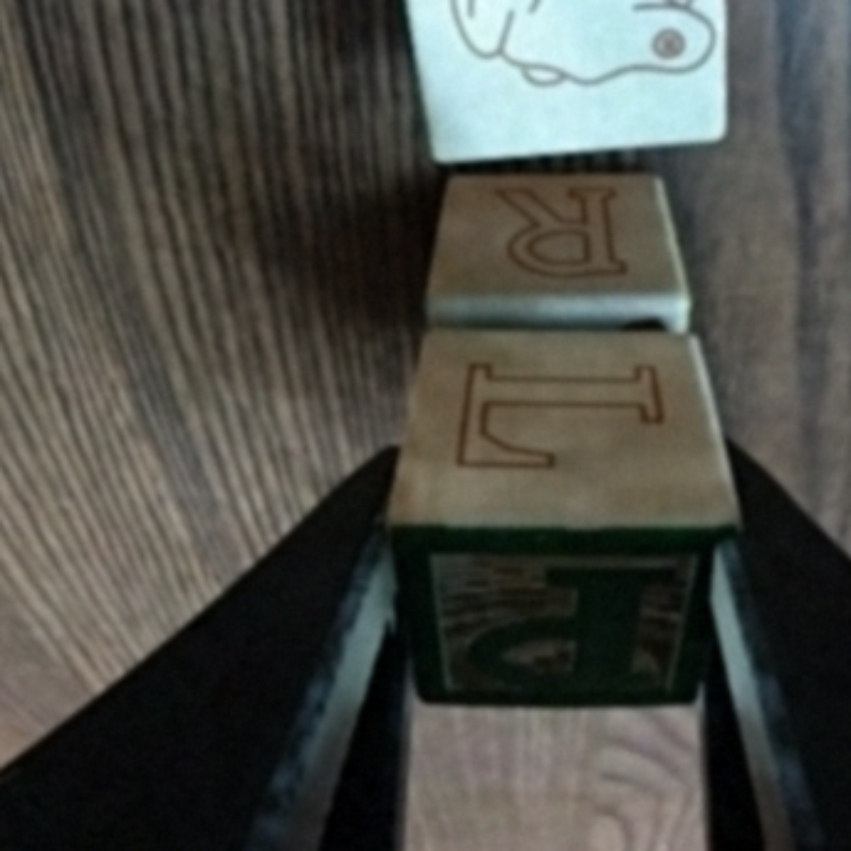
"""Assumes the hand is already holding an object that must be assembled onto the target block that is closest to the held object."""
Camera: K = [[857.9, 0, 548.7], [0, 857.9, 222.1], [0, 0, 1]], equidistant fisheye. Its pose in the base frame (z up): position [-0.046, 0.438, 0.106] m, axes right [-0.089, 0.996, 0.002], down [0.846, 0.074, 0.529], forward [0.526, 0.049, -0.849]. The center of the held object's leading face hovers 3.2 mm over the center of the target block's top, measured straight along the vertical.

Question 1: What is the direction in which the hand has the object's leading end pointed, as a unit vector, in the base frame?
[0.09, 0.01, -1.00]

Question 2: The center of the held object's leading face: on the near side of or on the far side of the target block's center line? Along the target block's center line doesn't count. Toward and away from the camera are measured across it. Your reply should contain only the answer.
Far side

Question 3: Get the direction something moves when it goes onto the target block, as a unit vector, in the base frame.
[0.00, 0.00, -1.00]

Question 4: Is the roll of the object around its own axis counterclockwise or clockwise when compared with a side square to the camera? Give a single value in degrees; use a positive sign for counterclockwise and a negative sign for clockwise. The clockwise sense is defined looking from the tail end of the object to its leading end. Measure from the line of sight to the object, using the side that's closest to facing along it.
-2

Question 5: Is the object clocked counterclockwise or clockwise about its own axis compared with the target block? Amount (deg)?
1° clockwise

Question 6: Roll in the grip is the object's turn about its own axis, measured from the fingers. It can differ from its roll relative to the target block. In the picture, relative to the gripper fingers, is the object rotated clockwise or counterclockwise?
It's rotated clockwise.

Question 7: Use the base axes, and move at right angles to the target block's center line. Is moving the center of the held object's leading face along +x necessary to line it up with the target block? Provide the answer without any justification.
No

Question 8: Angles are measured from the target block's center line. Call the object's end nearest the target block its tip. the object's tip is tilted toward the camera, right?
no

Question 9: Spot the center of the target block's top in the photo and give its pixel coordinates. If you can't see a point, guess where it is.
(556, 400)

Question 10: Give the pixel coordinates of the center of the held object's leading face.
(558, 430)

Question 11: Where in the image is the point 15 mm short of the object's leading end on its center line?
(559, 521)

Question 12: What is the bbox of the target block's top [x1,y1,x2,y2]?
[421, 300, 692, 481]

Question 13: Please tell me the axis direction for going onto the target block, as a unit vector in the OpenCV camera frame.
[0.00, -0.53, 0.85]

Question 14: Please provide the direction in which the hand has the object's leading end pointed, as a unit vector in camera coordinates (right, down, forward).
[0.00, -0.45, 0.89]

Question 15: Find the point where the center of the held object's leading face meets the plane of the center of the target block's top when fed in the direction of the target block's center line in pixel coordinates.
(558, 411)

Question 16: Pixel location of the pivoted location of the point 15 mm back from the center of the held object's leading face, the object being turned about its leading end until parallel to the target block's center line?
(560, 530)
